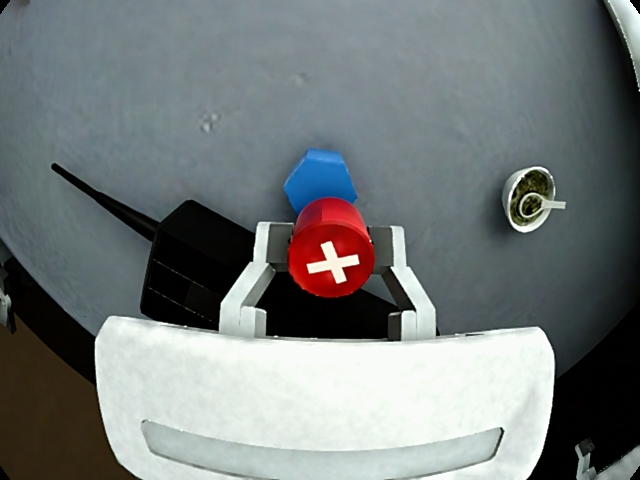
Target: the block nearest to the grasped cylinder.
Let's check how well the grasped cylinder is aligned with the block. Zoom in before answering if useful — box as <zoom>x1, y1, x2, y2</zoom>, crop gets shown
<zoom>230, 90, 460, 320</zoom>
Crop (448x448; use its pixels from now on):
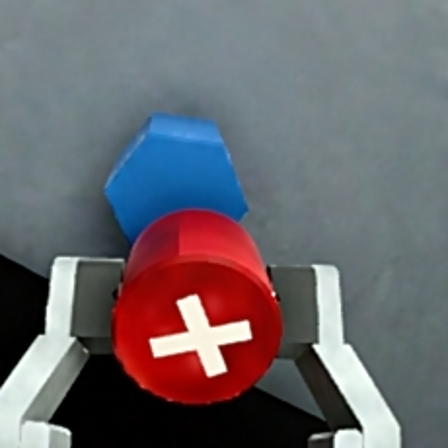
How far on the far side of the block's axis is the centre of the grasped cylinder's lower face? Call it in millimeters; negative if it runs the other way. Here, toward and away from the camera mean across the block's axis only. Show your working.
Leading end at [194, 273], block at [177, 200]
Gap along the axis ≈ 2.9 mm
Pushed straight on, it lands at [194, 267]
Its miss has a component of 68.1 px farther from the camera
Scale that way ≈ 4.05 px/mm
Offset = 68.1 / 4.05 = 16.8 mm
Final answer: 16.8
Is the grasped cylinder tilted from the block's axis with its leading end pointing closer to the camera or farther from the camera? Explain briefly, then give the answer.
If it were straight, the grasped cylinder would be seen about 26° from end-on
It's seen about 22° from end-on
Its tail end leans 26 - 22 = 4° closer to the camera, so its leading end points farther from the camera
Final answer: farther
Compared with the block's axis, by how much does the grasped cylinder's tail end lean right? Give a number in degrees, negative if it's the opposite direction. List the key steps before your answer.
Leading end at [194, 273]
30 mm back along its center line: [196, 335]
If it were straight, that would be at [201, 345]
The difference has a component of 3.7 px left
At about 5.56 px/mm, that's 3.7 / 5.56 = 0.7 mm
Its tail end leans asin(0.7 / 30) = 1° that way, so its leading end points right
Final answer: -1
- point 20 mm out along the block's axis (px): [178, 233]
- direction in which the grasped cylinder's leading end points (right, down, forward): [0.02, -0.40, 0.91]
